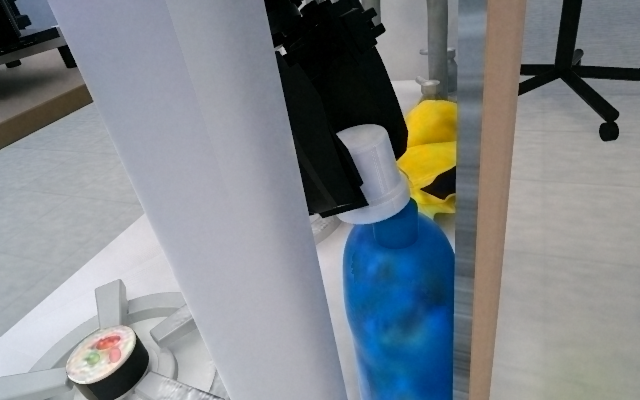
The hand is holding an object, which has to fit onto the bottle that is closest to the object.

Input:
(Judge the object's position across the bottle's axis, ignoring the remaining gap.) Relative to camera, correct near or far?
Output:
Far

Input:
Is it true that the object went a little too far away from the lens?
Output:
No

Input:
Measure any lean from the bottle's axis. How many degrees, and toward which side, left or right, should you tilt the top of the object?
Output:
8 degrees, right

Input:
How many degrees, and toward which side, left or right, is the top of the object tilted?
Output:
8 degrees, left

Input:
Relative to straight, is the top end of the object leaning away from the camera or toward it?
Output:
It leans 3 degrees away from the camera.
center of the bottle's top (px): (393, 205)
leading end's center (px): (372, 201)
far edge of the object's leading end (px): (371, 182)
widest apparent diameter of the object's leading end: 78 px
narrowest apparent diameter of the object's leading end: 40 px
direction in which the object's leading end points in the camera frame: [0.29, 0.83, 0.48]
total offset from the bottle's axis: 7.1 mm
